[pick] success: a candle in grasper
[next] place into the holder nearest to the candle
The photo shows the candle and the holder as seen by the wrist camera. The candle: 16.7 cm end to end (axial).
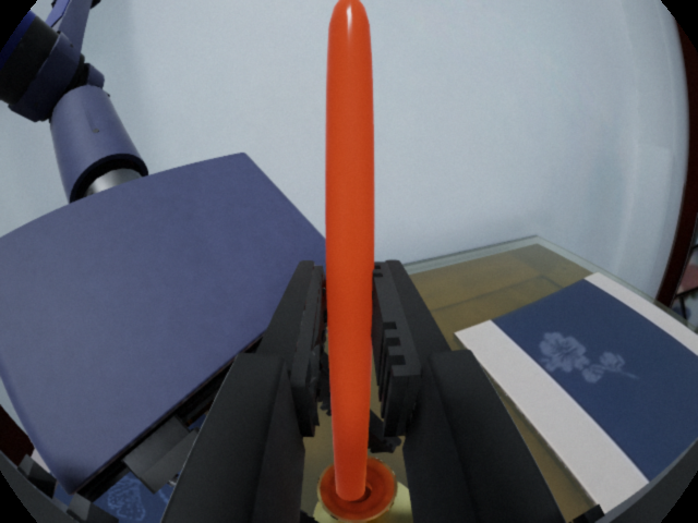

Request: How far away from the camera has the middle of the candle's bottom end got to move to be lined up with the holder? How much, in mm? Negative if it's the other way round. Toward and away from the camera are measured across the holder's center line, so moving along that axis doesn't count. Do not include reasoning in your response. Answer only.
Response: 3.1
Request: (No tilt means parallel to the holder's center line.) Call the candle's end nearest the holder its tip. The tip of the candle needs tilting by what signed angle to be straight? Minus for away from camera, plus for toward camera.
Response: -9°
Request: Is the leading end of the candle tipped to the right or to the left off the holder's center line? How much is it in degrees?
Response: left, 9°
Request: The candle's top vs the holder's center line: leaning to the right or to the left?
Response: right
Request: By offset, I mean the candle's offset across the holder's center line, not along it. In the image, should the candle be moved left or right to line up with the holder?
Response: Right
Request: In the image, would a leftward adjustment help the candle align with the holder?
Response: No
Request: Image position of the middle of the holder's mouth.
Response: (356, 487)
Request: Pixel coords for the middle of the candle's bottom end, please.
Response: (350, 490)
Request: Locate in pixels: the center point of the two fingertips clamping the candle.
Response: (349, 289)
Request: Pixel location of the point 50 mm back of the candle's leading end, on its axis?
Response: (350, 409)
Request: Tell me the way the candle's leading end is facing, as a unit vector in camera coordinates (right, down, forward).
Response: [0.00, 0.97, 0.23]
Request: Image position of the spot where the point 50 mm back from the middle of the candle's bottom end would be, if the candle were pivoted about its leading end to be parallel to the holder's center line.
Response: (331, 435)
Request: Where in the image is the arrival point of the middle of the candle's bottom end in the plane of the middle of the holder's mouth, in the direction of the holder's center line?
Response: (352, 494)
